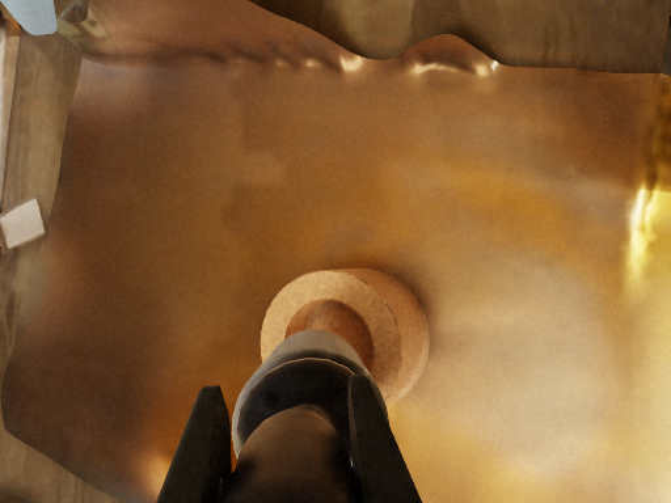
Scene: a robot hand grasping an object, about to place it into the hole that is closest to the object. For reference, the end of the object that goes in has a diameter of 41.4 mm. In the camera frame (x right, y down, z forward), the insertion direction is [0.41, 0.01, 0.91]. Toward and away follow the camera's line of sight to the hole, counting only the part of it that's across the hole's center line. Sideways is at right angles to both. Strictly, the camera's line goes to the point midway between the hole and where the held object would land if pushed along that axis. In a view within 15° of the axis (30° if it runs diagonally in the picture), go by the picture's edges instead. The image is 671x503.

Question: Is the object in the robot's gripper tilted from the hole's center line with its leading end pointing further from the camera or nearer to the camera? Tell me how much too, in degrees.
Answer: Further, 26°
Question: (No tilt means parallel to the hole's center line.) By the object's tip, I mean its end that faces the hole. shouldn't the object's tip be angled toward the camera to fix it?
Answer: yes
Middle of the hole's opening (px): (327, 348)
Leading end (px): (314, 380)
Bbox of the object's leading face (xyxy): [264, 329, 364, 431]
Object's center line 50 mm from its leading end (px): (316, 402)
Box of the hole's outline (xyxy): [284, 299, 373, 398]
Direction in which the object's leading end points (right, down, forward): [-0.05, 0.06, 1.00]
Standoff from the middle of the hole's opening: 14 mm
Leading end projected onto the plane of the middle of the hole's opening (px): (329, 374)
